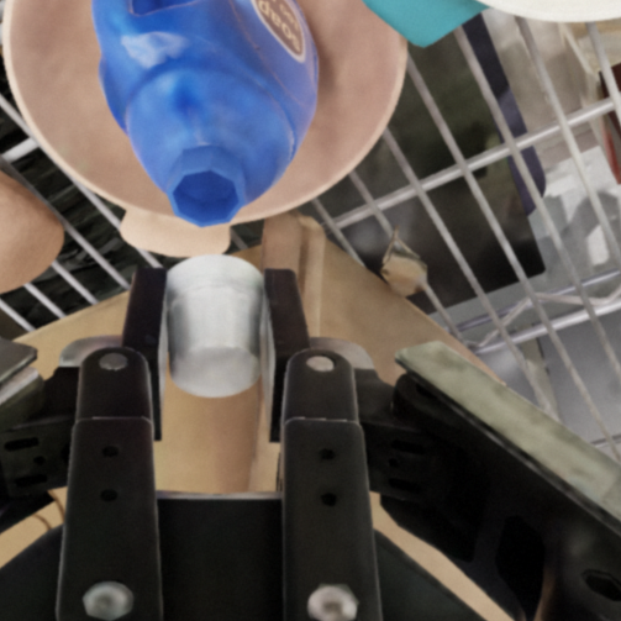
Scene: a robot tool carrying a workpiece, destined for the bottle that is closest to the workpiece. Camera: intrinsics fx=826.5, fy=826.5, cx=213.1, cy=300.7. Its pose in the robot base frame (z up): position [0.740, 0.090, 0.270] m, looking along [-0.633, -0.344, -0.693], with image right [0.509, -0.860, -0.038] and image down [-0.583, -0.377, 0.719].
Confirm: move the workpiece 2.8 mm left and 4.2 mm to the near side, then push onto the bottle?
No. Swing the workpiece's back end 4 deg left and 5 deg to the near side, pivoting on its leading end. Then make that move, and guide it straight on.

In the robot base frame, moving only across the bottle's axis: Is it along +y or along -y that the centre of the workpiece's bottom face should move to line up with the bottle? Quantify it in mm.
4.4 mm +y

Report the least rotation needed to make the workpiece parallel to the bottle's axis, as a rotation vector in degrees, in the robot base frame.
[-6, 2, 0]

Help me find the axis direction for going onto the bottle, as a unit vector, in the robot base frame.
[0.00, 0.00, -1.00]
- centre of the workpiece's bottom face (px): (212,289)
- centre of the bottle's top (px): (206,197)
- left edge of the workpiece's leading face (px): (157,289)
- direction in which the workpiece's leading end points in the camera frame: [-0.04, -0.78, 0.63]
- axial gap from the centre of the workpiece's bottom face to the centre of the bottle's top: 27.8 mm
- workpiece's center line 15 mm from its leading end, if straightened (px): (209,338)
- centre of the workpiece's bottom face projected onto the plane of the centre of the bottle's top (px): (216,211)
